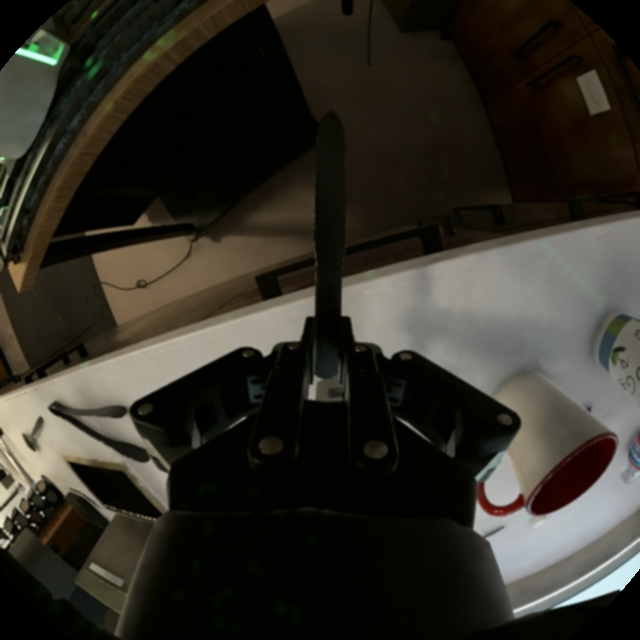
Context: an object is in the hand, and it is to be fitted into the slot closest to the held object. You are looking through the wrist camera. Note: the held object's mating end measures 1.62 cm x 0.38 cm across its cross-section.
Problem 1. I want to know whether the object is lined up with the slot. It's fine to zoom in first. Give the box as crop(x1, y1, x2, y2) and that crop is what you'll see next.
crop(250, 260, 420, 430)
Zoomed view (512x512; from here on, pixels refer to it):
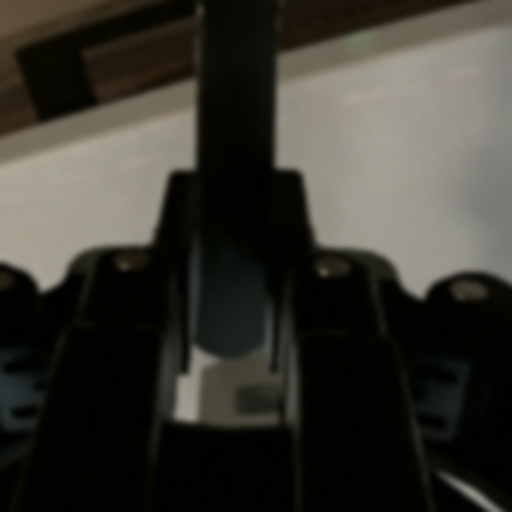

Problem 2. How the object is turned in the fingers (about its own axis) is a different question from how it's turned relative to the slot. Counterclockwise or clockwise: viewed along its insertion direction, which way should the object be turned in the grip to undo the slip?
It should be turned clockwise in the grip.

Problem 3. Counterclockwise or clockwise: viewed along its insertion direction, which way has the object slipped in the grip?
It has slipped counterclockwise in the grip.

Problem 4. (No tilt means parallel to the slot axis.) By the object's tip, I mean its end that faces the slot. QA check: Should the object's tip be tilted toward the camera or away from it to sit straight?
The tip should be tilted 15.8° away from the camera.

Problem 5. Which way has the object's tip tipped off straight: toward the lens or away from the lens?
Toward the lens, by 15.8°.

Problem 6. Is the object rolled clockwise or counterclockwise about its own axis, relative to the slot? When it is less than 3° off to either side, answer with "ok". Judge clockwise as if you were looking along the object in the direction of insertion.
counterclockwise

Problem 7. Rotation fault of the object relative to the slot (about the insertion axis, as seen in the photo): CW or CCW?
CCW

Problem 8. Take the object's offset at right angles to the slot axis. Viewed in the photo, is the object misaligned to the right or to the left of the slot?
Left

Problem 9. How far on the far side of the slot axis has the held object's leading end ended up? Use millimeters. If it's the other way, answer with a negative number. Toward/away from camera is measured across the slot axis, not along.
1

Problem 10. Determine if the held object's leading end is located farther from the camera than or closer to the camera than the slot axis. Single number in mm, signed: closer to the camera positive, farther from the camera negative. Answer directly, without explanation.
-1
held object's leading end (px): [230, 358]
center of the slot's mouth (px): [282, 397]
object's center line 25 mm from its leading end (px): [233, 243]
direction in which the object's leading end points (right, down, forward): [-0.02, 0.96, 0.29]
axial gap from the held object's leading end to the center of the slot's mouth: 13 mm
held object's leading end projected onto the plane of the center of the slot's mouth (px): [240, 401]
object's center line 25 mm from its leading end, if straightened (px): [208, 265]
